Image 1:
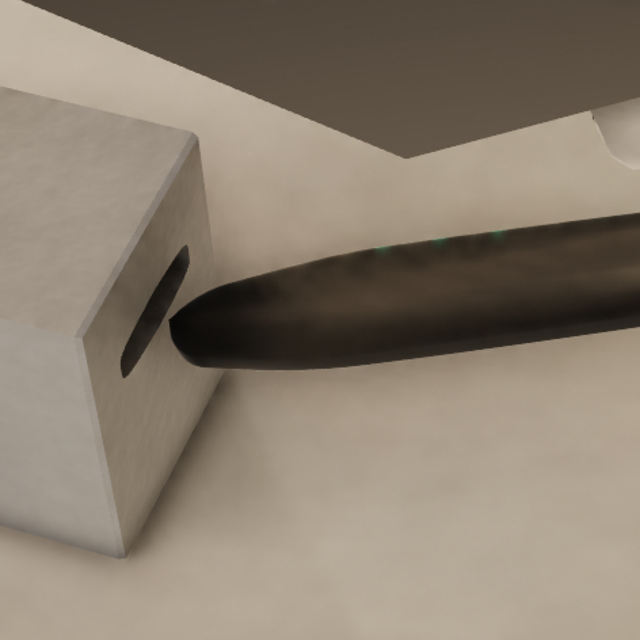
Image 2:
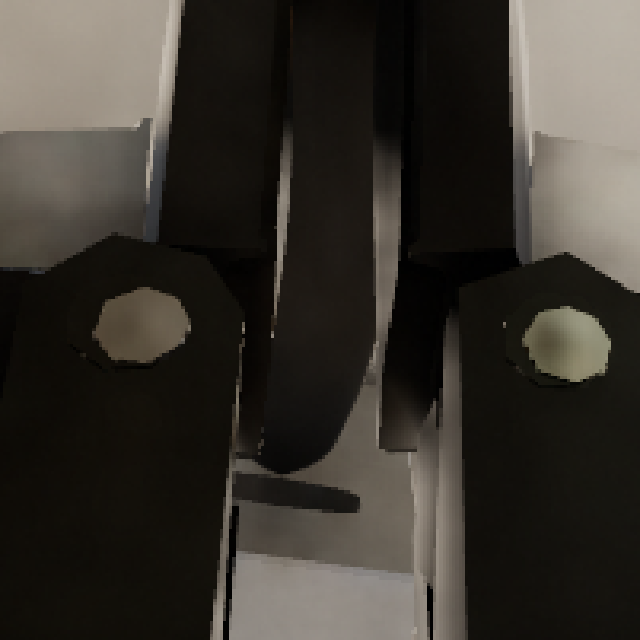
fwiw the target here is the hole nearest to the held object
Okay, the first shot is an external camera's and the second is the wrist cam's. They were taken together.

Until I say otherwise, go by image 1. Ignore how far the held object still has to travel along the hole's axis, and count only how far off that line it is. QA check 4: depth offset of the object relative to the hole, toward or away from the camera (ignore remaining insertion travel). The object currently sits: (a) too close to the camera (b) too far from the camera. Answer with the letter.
b
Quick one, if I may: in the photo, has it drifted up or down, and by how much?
Down, 1.3 mm
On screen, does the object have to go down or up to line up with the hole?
Up
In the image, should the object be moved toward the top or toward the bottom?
Top
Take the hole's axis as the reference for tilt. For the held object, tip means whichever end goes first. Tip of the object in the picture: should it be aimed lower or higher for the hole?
higher
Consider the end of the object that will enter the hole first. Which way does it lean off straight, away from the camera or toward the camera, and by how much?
Away from the camera, 14°
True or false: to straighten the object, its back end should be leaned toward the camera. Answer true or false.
false
